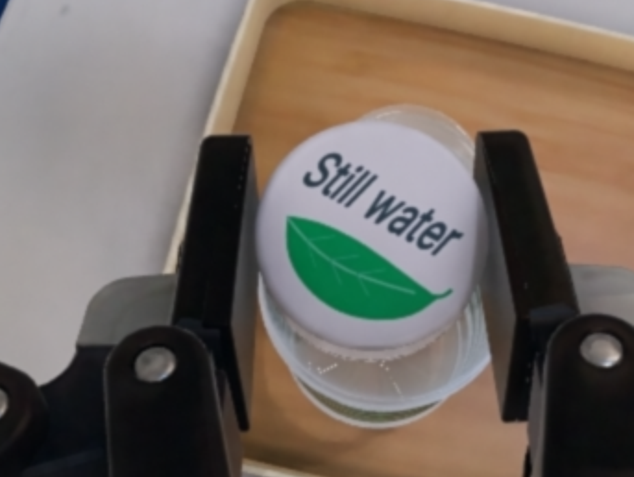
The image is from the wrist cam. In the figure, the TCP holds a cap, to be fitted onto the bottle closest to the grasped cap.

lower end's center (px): [370, 251]
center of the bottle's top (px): [406, 176]
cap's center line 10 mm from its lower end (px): [371, 239]
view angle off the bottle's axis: 19.1°
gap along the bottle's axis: 6 mm
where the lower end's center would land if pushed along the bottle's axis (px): [369, 260]
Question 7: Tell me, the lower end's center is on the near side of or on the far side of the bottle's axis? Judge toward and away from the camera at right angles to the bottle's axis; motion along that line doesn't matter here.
near side
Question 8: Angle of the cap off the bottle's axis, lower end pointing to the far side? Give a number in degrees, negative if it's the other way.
+3.9
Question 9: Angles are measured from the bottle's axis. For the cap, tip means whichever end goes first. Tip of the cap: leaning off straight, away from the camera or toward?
Away
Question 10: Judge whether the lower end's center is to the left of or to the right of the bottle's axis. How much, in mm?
left, 4 mm
